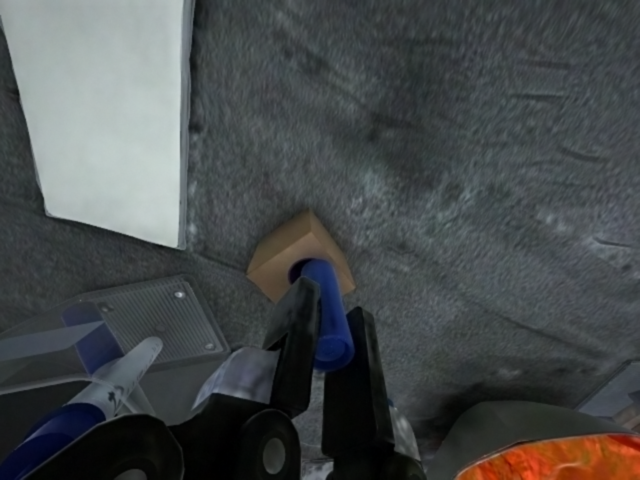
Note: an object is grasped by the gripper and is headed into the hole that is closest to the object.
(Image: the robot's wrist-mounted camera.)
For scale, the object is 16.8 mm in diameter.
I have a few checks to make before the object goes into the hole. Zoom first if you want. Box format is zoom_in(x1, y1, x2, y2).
zoom_in(250, 230, 400, 380)
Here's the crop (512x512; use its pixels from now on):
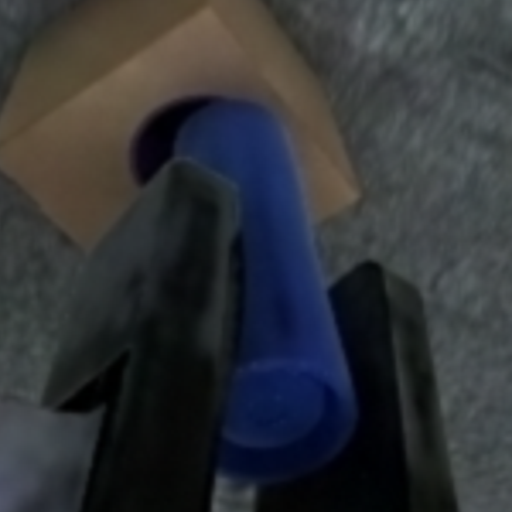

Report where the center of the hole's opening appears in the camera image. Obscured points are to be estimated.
(201, 157)

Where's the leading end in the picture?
(231, 149)

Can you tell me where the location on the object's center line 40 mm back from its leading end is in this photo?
(264, 382)

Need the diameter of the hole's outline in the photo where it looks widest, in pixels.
131 px

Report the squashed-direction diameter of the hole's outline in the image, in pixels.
110 px

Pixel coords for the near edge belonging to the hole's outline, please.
(196, 100)

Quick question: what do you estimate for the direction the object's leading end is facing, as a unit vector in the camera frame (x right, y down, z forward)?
[-0.09, -0.41, 0.91]

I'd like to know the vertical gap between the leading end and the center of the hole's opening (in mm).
2 mm

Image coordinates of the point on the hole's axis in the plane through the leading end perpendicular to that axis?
(201, 167)

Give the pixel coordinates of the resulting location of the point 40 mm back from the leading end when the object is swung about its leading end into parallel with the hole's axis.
(259, 384)

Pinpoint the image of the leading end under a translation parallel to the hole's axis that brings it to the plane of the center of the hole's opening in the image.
(230, 140)

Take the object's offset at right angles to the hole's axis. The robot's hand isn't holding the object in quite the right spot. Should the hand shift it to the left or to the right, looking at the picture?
It should shift it to the left.

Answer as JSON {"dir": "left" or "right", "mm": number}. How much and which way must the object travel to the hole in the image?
{"dir": "left", "mm": 4}

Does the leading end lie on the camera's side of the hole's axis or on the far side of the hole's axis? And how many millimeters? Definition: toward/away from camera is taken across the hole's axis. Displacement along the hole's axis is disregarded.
Camera's side, 3 mm

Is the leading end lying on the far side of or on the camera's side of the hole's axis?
Camera's side

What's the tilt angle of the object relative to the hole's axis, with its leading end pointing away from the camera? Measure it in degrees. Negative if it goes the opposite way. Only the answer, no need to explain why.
0

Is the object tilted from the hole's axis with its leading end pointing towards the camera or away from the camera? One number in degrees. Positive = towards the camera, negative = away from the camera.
0
